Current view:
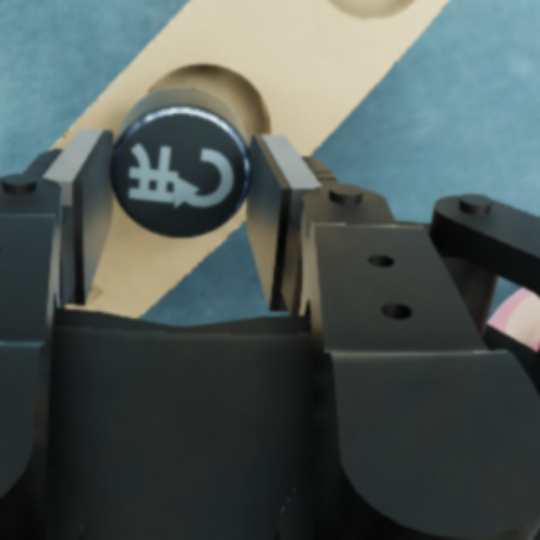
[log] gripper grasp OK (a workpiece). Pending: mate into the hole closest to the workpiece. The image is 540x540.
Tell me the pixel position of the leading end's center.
(181, 149)

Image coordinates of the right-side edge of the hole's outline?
(271, 131)

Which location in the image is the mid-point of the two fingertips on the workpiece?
(180, 187)

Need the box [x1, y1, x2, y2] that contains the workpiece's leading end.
[116, 84, 247, 210]

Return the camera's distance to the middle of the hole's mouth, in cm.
15.3 cm

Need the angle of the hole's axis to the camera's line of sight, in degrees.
12

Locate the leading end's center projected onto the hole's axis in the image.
(205, 148)

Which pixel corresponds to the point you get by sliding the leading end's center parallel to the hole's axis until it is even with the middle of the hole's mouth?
(181, 133)

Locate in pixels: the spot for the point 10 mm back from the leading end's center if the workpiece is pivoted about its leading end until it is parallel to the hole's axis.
(181, 160)

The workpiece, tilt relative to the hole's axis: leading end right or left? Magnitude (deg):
1° right

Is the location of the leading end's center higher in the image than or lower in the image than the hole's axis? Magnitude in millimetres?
0.3 mm lower

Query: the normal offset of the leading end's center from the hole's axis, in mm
5.7
